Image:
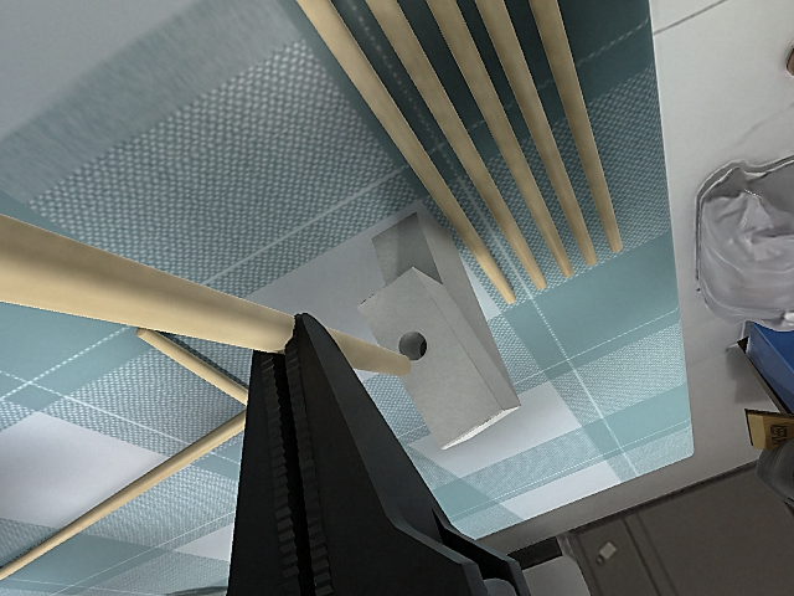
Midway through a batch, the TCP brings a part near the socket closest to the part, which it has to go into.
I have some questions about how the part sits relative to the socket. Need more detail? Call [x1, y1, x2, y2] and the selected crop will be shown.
[330, 270, 500, 440]
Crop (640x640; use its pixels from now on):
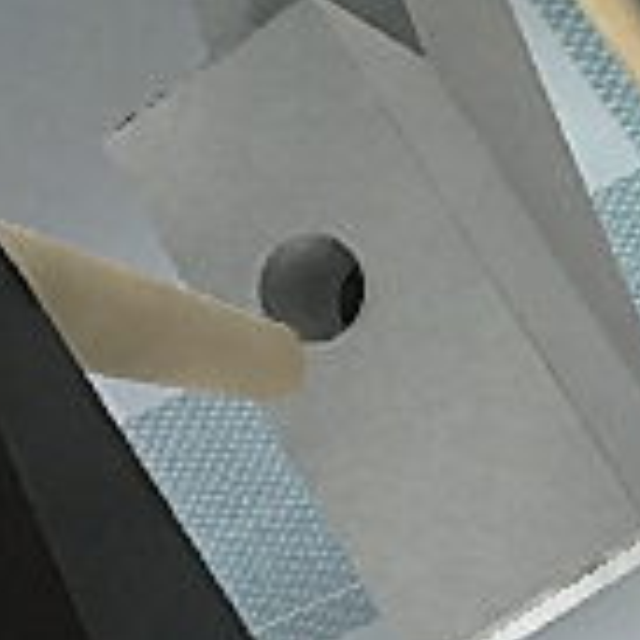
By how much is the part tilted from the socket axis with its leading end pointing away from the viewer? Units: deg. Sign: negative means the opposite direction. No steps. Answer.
-1.9
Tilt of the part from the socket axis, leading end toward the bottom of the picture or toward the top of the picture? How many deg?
3.4 deg down
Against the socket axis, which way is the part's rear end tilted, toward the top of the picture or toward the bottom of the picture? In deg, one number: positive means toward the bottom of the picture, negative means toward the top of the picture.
-3.4
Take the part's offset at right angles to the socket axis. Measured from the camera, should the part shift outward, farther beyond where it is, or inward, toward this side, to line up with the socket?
Outward
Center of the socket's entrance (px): [311, 288]
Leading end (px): [271, 363]
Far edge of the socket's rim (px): [259, 281]
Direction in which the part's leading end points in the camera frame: [0.34, 0.19, 0.92]
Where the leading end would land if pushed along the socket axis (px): [362, 370]
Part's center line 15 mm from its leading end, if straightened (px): [166, 354]
